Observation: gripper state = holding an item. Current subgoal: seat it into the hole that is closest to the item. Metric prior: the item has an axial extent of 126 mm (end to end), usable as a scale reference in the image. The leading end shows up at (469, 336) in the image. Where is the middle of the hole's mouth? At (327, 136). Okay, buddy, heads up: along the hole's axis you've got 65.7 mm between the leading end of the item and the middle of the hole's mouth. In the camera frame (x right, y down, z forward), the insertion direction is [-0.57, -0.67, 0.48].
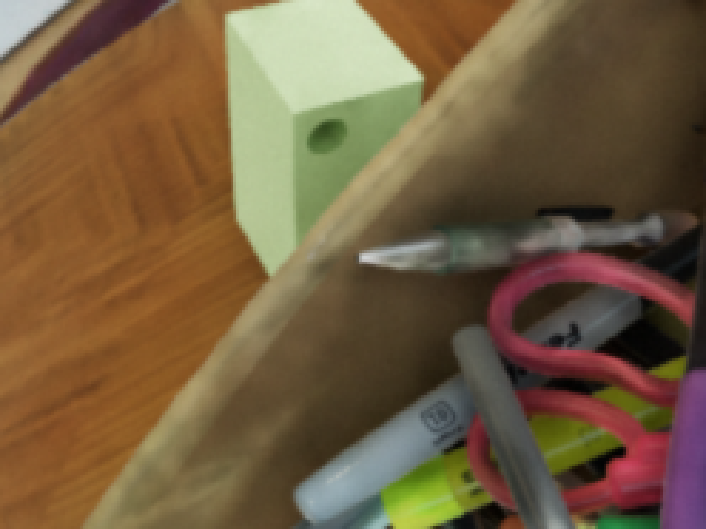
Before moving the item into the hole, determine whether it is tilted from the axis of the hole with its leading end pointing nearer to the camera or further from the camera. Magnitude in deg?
further, 5°

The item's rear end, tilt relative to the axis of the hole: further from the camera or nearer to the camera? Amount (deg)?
nearer, 5°

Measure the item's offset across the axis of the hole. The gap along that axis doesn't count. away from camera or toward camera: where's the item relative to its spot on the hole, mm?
away from camera, 3.1 mm

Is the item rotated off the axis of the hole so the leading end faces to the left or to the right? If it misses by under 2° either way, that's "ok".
right

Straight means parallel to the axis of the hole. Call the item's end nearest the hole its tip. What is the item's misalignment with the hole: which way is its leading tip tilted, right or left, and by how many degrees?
Right, 12 degrees
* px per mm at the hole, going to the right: 4.2
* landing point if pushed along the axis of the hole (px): (330, 146)
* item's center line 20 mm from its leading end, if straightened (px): (523, 409)
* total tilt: 13°
